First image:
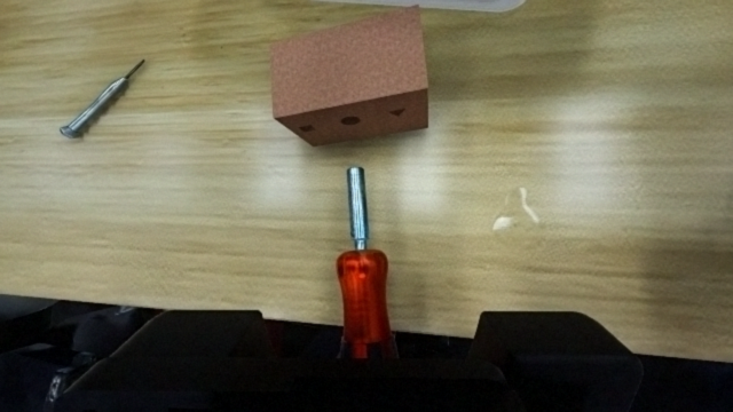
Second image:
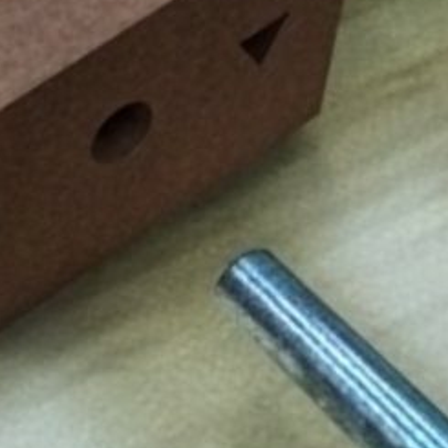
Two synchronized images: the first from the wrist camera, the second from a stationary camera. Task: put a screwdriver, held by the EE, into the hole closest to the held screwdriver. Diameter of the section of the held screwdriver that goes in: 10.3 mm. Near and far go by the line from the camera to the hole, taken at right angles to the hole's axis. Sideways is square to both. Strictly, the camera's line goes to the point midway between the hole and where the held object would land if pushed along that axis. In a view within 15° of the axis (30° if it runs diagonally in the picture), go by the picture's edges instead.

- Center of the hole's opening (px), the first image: (350, 120)
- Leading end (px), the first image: (355, 169)
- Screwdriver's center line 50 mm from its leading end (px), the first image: (361, 257)
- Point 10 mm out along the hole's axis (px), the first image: (351, 137)
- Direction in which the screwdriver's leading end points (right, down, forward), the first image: [-0.08, -0.98, 0.19]
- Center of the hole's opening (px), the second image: (122, 133)
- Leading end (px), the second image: (240, 275)
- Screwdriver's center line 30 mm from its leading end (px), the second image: (397, 428)
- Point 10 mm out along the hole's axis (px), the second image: (162, 177)
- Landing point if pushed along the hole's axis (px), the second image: (121, 147)
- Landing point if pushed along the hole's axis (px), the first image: (351, 123)
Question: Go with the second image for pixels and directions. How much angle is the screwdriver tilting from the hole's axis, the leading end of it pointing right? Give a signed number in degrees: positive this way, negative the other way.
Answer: -3
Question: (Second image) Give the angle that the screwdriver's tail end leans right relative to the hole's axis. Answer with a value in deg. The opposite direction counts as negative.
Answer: 3
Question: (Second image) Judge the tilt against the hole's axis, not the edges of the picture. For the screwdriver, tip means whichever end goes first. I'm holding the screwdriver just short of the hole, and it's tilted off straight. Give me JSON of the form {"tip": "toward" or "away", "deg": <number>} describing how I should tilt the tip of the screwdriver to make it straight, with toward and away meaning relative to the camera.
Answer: {"tip": "toward", "deg": 4}
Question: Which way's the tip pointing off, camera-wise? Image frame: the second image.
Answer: Away from the camera.
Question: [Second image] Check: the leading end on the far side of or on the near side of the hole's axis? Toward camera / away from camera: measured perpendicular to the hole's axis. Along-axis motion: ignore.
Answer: Far side
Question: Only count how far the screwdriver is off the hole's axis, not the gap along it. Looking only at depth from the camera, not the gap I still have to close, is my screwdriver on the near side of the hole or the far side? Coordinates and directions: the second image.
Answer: It's on the far side.
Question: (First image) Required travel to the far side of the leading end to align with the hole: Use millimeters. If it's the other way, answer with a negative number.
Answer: -3
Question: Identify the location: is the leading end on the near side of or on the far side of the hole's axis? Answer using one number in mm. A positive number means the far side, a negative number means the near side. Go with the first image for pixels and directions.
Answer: 3
